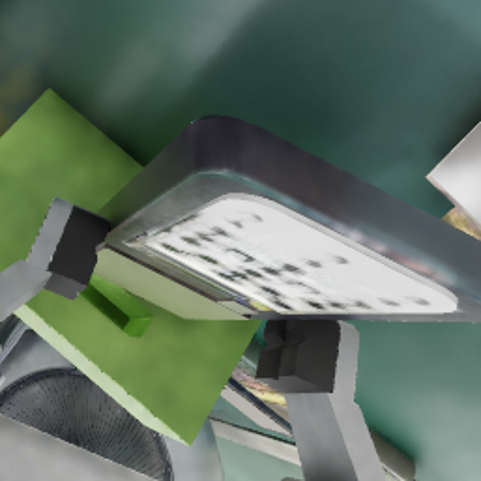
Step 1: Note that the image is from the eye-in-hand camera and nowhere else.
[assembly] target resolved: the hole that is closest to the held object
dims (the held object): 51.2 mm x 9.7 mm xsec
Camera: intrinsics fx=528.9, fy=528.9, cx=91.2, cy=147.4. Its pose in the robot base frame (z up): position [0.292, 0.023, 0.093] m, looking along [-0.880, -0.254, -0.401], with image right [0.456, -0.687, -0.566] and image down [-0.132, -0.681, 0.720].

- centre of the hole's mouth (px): (90, 281)
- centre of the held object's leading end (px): (127, 278)
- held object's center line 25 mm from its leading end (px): (147, 273)
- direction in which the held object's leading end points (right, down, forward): [-0.18, 0.30, 0.94]
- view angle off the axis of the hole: 14.9°
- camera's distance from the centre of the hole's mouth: 19.7 cm
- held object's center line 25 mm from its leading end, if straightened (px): (152, 271)
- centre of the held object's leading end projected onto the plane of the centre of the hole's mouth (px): (126, 278)

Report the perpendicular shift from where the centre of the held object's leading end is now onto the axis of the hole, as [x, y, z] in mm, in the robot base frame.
[-2.9, 9.8, 9.1]

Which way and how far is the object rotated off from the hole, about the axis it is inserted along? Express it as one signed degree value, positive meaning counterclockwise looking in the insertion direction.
+13.7°

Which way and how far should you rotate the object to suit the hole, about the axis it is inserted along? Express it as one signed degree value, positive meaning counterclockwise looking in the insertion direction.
-13.7°

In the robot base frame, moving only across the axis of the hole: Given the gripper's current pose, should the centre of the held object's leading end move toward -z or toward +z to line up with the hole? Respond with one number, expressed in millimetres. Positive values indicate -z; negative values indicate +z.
-9.1

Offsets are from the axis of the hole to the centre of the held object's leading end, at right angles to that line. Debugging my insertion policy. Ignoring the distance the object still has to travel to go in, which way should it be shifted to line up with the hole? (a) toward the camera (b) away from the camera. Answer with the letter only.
a

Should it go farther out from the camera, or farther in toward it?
Farther in toward the camera, 13.4 mm.

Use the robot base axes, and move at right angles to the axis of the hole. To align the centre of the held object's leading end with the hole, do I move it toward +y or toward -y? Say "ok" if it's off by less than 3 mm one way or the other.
+y

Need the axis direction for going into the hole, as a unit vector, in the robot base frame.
[-0.96, -0.28, 0.00]

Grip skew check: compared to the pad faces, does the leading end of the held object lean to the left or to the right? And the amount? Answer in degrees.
1.6° left

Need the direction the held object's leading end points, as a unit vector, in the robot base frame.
[-0.95, -0.31, -0.06]

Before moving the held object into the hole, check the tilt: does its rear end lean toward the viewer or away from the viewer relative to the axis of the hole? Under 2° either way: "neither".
toward

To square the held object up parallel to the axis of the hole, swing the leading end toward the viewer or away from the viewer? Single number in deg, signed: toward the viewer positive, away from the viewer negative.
+3.9
